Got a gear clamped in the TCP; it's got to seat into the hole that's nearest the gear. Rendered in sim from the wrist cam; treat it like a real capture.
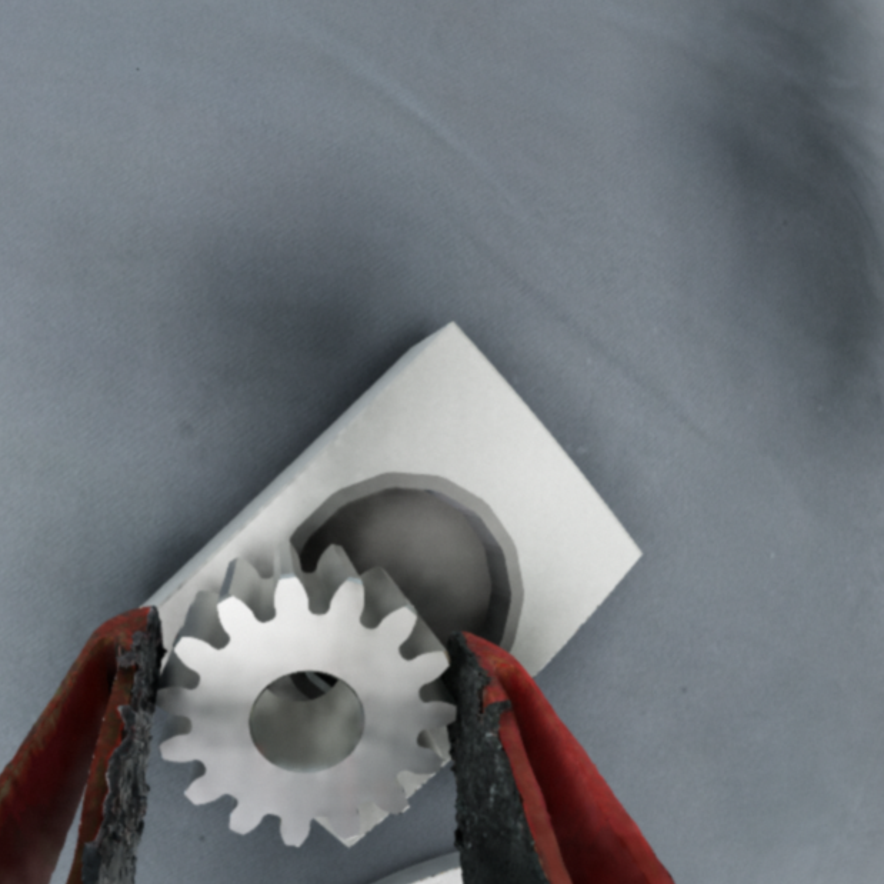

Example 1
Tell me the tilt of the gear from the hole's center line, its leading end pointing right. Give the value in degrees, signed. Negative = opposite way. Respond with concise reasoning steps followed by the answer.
Leading end at (299, 660)
20 mm back along its center line: (305, 708)
If it were straight, that would be at (316, 699)
The difference has a component of 10.4 px left
At about 6.94 px/mm, that's 10.4 / 6.94 = 1.5 mm
Its back end leans asin(1.5 / 20) = 4° that way, so its leading end points right
Answer: 4

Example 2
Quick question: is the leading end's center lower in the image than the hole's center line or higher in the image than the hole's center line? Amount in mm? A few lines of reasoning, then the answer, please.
Leading end at (299, 660), hole at (403, 605)
Gap along the axis ≈ 8.1 mm
Pushed straight in, it lands at (294, 648)
Its miss has a component of 39.4 px toward the bottom of the picture
Scale that way ≈ 5.23 px/mm
Offset = 39.4 / 5.23 = 7.5 mm
Answer: Lower, 7.5 mm

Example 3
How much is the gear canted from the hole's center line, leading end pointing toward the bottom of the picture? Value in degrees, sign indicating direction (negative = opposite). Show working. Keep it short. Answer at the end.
Leading end at (299, 660)
20 mm back along its center line: (305, 708)
If it were straight, that would be at (316, 699)
The difference has a component of 8.1 px toward the bottom of the picture
At about 6.43 px/mm, that's 8.1 / 6.43 = 1.3 mm
Its back end leans asin(1.3 / 20) = 4° that way, so its leading end points toward the top of the picture
Answer: -4

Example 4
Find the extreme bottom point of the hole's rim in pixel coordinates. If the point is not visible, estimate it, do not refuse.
(398, 716)

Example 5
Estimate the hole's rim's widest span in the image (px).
234 px

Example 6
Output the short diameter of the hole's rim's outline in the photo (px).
217 px

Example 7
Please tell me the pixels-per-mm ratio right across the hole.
5.1

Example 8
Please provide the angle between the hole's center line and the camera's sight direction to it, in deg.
20 deg

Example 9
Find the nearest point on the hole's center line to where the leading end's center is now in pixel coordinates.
(415, 614)

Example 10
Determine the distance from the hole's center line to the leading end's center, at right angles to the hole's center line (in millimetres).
21.7 mm
